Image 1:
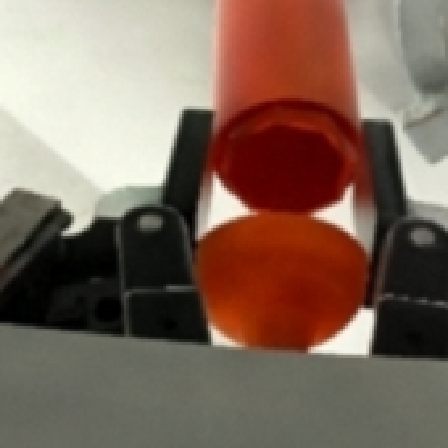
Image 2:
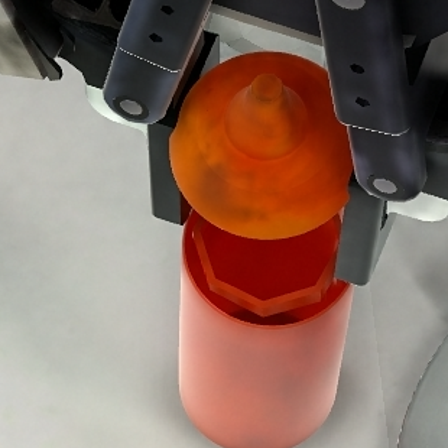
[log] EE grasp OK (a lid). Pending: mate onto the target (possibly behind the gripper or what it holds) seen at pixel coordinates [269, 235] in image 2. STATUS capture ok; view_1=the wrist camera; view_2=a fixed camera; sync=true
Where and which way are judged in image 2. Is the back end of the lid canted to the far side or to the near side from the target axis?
near side
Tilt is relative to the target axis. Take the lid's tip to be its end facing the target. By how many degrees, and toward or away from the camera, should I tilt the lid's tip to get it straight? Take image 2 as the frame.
4 degrees, toward the camera.
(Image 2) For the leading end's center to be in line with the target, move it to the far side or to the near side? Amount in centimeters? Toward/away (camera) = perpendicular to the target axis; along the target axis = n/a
0.30 cm to the near side
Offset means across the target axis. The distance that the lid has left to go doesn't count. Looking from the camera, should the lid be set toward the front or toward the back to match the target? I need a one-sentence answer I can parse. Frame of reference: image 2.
It should be set toward the front.
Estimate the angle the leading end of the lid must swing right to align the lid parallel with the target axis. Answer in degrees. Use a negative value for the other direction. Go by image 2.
-1
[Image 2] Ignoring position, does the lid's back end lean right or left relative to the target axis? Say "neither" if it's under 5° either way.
neither
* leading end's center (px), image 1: [279, 271]
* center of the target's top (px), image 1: [287, 171]
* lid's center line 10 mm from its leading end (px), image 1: [277, 313]
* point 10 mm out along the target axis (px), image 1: [285, 202]
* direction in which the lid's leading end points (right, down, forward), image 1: [0.03, -0.66, 0.75]
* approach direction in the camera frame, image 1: [0.03, -0.61, 0.80]
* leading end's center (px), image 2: [268, 147]
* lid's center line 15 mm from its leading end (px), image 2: [264, 115]
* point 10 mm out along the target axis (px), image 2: [268, 214]
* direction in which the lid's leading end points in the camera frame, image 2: [0.09, 0.29, 0.95]
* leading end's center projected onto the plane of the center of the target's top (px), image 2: [273, 220]
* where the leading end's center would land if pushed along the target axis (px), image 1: [286, 160]
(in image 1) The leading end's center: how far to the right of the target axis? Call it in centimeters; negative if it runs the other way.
-0.03
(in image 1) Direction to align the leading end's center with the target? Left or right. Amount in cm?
0.03 cm right
